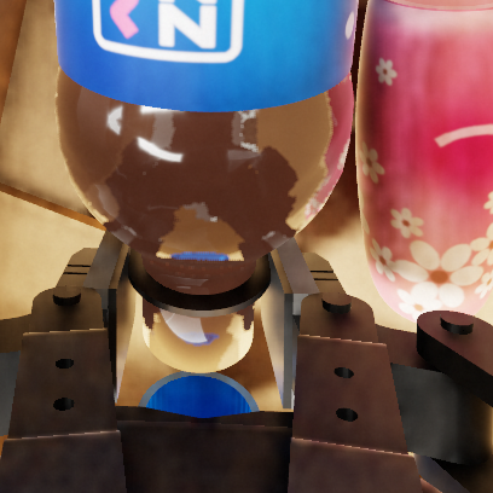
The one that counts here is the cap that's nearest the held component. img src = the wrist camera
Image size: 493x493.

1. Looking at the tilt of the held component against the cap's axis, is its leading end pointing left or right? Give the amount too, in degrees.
Left, 1 degree
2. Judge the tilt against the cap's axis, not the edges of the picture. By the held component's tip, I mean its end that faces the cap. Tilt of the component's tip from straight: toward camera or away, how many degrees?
Away, 3°
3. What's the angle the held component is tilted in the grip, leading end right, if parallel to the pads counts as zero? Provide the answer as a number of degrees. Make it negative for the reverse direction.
-1
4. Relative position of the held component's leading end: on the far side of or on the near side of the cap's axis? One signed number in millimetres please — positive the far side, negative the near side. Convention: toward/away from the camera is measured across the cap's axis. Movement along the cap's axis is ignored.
+2
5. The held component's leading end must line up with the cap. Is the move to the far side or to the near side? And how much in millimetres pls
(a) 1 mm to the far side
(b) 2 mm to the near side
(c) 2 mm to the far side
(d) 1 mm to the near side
b
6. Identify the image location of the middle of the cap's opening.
(198, 418)
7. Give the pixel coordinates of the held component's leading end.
(197, 328)
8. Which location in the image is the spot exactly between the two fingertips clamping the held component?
(198, 280)
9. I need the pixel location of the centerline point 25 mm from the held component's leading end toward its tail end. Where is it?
(199, 237)
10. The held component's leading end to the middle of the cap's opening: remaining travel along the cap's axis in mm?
24 mm
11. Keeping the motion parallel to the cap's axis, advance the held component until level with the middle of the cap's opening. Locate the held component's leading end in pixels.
(197, 409)
